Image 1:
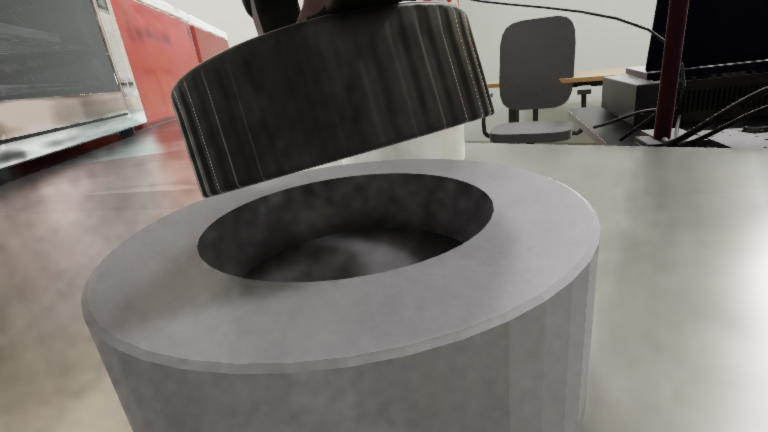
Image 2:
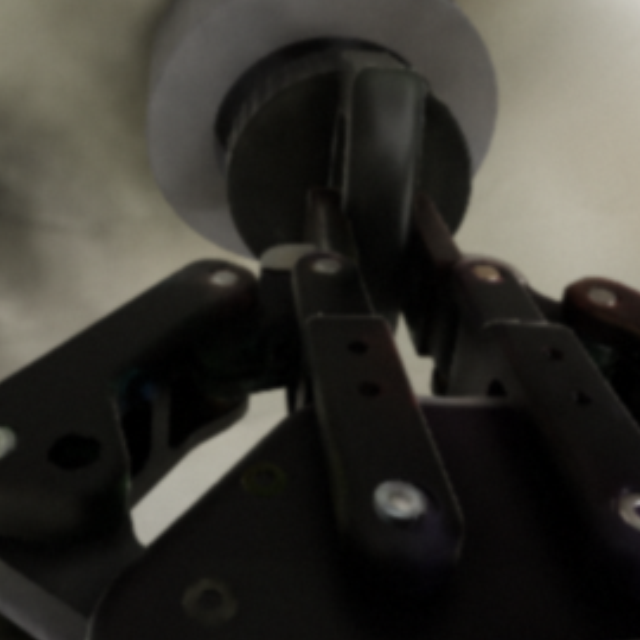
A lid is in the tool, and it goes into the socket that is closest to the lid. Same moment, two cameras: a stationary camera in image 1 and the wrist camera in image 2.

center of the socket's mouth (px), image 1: (347, 211)
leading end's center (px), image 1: (351, 157)
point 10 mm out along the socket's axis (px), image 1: (341, 172)
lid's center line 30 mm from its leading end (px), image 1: (313, 30)
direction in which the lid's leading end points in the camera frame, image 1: [0.27, 0.95, 0.16]
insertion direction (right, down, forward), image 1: [0.11, 0.93, 0.34]
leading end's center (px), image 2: (341, 161)
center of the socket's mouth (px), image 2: (324, 139)
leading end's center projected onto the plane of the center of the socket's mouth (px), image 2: (334, 137)
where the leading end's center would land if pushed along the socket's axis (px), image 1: (358, 207)
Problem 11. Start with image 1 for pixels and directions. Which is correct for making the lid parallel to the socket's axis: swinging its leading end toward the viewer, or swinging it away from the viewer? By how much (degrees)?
away, 11°
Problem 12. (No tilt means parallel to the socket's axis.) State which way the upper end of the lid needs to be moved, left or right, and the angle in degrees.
Right, 8 degrees
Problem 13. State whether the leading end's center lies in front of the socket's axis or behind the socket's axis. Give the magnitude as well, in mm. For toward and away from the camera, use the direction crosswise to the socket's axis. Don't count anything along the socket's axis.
behind, 1.5 mm
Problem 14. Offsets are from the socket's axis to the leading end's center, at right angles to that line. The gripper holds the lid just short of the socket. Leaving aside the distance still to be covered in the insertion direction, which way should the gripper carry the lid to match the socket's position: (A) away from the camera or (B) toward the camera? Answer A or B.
B
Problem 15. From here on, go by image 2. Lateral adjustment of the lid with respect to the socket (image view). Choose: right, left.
Left
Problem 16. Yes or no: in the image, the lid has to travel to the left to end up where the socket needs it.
Yes
